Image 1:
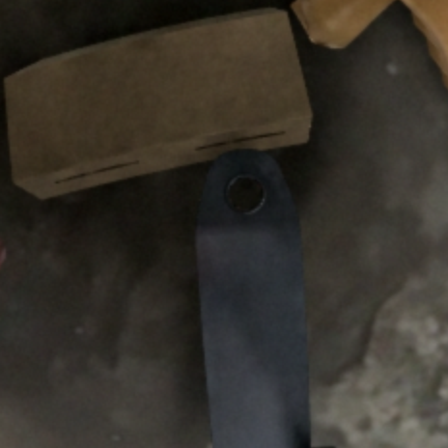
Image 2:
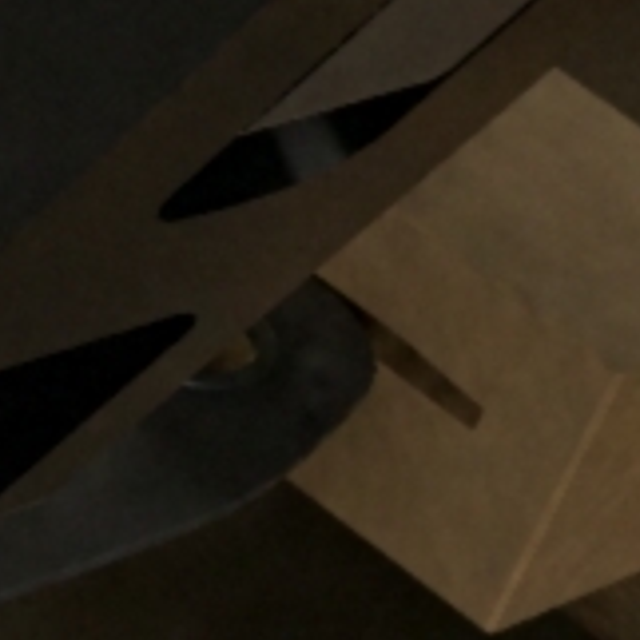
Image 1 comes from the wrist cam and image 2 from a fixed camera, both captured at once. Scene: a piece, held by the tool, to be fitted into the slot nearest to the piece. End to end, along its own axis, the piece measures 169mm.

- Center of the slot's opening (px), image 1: (240, 140)
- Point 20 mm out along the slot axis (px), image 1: (255, 216)
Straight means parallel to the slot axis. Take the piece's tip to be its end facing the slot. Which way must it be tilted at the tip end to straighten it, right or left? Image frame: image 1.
left
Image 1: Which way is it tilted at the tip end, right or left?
right
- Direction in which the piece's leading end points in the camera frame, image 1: [-0.07, -0.98, -0.20]
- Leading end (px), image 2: (321, 290)
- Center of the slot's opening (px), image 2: (336, 308)
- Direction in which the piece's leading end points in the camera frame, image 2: [0.64, -0.21, 0.74]
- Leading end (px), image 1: (242, 149)
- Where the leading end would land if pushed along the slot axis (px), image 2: (350, 281)
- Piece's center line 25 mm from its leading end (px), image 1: (249, 250)
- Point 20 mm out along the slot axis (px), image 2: (138, 368)
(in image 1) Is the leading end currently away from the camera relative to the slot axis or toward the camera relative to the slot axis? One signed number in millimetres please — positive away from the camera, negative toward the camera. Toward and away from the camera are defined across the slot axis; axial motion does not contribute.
-2.0
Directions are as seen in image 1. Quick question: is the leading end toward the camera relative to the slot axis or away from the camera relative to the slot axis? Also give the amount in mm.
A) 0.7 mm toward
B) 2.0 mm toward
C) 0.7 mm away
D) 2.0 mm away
B
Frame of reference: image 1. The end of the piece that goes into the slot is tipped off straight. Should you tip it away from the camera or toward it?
away
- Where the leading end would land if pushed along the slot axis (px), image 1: (239, 137)
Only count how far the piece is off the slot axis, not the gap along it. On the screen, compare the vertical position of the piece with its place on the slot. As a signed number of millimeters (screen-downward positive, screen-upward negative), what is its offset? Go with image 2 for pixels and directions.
-1.3 mm
